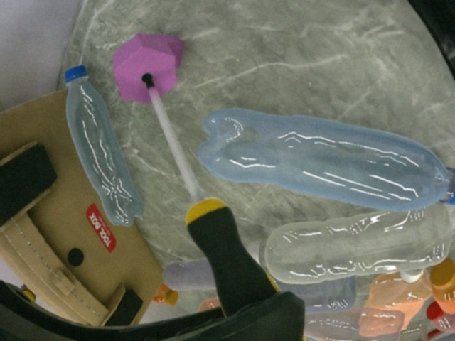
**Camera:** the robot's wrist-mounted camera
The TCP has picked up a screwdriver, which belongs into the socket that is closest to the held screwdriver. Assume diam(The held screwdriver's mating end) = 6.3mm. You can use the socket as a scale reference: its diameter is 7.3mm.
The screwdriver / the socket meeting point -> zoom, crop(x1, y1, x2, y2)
crop(100, 20, 200, 120)
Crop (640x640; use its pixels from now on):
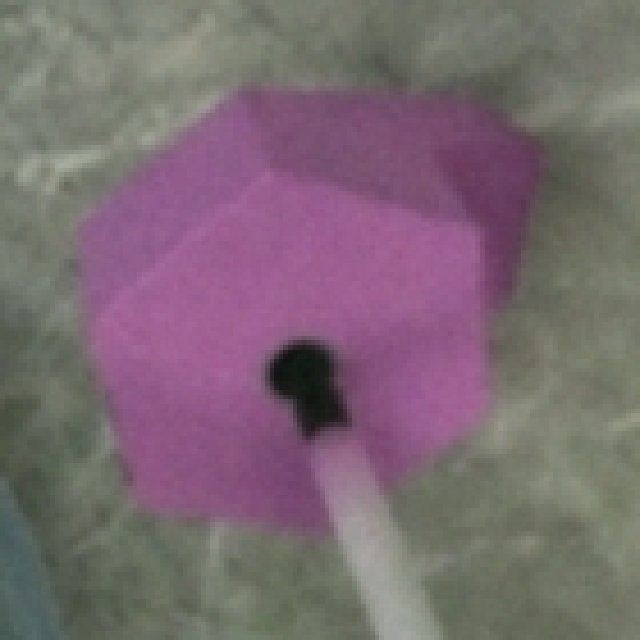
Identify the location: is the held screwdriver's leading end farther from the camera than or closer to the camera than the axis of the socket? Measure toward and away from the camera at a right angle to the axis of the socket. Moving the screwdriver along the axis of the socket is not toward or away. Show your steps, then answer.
Leading end at (309, 383), socket at (301, 371)
Gap along the axis ≈ 0.1 mm
Pushed straight in, it lands at (309, 383)
Its miss has a component of 14.3 px farther from the camera
Scale that way ≈ 7.32 px/mm
Offset = 14.3 / 7.32 = 2.0 mm
=> Farther
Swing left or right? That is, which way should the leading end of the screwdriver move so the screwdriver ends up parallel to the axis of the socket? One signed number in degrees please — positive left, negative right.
0
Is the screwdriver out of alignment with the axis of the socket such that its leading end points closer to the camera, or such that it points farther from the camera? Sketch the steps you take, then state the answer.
If it were straight, the screwdriver would be seen about 32° from end-on
It's seen about 38° from end-on
Its back end leans 38 - 32 = 6° farther from the camera, so its leading end points closer to the camera
=> Closer
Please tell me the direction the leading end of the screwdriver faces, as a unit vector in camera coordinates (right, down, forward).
[-0.45, -0.82, 0.35]
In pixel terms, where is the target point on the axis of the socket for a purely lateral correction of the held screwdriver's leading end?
(301, 371)
